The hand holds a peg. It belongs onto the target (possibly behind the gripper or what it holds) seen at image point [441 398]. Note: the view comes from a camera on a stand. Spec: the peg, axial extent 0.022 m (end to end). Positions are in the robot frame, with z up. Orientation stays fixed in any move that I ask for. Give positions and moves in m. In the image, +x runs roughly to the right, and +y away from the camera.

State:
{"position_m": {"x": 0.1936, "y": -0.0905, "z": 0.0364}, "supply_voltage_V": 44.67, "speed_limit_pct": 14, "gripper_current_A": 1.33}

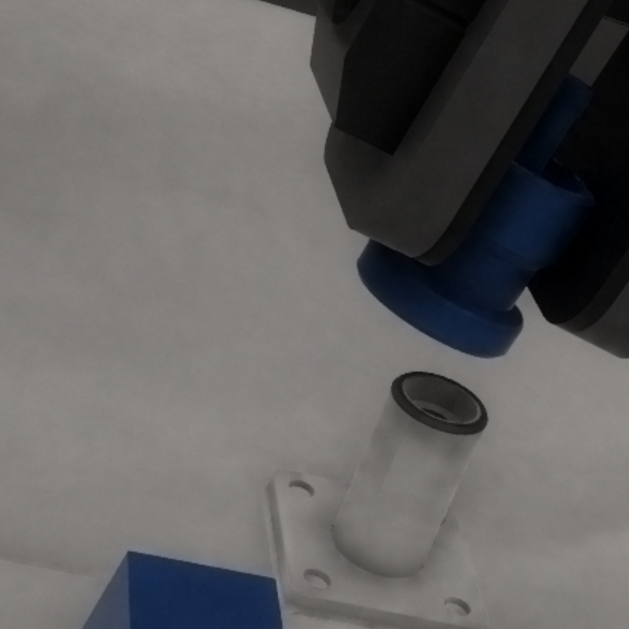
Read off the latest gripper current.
1.33 A
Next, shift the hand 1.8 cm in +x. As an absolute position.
{"x": 0.2116, "y": -0.0905, "z": 0.0364}
